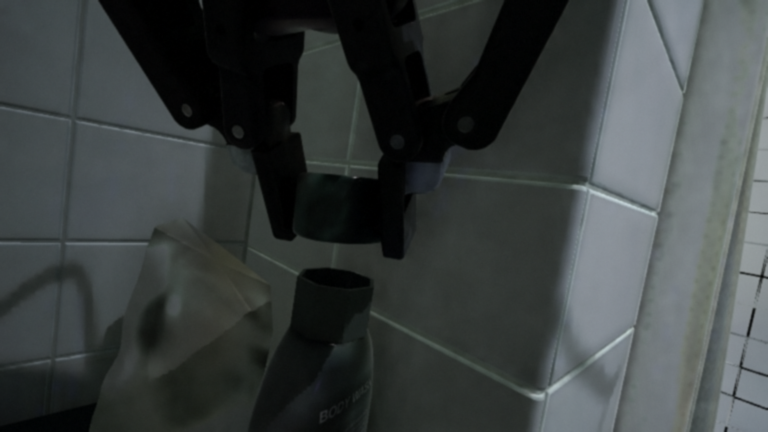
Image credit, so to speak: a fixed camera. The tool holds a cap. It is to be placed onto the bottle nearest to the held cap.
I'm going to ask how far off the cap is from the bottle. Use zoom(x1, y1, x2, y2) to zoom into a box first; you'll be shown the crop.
zoom(250, 160, 440, 350)
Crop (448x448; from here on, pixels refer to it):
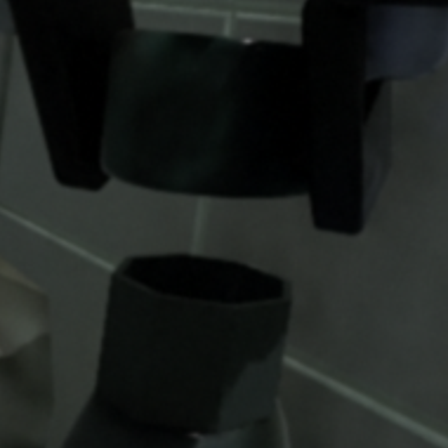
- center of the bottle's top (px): (204, 276)
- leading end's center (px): (213, 182)
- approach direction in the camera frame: [-0.15, 0.99, 0.07]
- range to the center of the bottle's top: 14.3 cm
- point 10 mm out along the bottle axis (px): (213, 218)
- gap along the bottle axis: 16.7 mm
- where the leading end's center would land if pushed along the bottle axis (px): (198, 282)
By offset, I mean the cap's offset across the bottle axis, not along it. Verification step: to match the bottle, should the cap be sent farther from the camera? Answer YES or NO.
YES
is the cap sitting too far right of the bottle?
no
